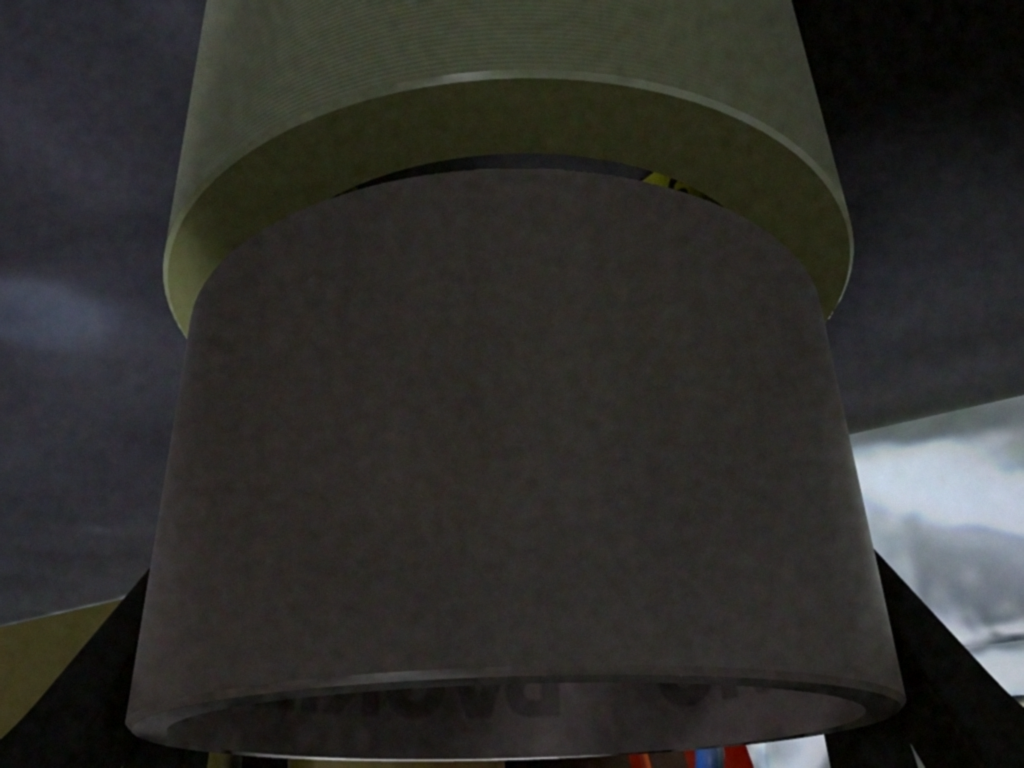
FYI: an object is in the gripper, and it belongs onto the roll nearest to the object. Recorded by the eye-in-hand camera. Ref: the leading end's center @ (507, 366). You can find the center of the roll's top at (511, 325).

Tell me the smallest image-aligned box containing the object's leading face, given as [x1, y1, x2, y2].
[190, 163, 820, 475]
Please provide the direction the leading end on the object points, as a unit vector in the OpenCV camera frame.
[-0.03, -0.89, 0.45]
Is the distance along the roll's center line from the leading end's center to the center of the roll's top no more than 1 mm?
No
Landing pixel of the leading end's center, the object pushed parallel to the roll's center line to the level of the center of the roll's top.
(504, 301)
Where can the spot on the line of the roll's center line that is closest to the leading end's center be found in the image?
(514, 388)
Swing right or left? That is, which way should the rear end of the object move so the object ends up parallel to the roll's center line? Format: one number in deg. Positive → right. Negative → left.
0.9
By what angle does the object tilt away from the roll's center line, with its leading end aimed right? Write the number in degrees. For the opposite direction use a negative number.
0.9
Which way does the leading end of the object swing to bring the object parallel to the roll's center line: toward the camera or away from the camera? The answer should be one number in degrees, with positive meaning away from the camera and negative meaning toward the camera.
0.0
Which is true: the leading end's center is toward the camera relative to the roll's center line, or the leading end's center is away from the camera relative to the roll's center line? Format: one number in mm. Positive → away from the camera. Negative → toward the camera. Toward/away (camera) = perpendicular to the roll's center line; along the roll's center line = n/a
-7
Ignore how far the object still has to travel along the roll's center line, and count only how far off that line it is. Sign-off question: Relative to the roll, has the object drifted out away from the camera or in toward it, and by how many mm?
In toward the camera, 7 mm
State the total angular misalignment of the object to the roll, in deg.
0.9°
